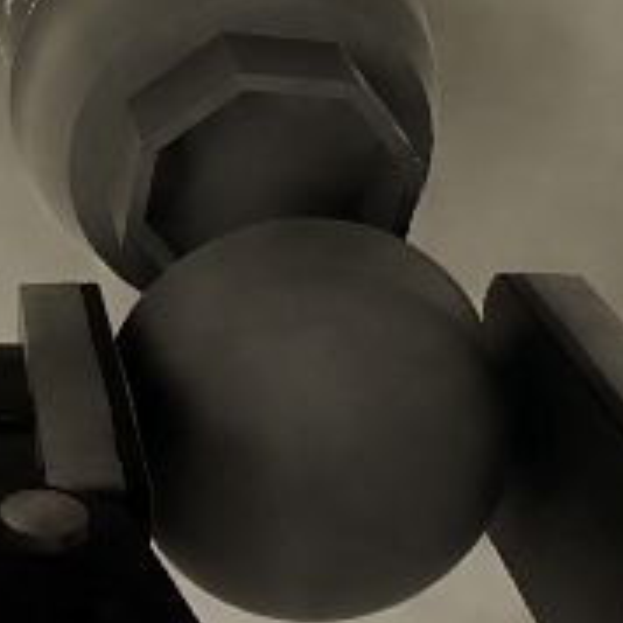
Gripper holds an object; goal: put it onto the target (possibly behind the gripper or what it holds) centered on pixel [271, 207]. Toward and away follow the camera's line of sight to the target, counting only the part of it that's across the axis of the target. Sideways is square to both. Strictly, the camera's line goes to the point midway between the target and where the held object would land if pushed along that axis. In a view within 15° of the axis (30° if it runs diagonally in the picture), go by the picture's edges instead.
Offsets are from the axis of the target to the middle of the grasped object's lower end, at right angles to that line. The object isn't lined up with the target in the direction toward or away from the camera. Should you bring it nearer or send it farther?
Nearer
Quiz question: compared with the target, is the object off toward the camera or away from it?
Away from it
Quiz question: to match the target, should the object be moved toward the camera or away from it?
Toward it
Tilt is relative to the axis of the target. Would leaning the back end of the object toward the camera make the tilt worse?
Yes
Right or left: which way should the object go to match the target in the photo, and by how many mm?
Right, 4.2 mm
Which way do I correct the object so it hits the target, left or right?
right
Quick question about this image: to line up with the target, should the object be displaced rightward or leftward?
It should be displaced rightward.
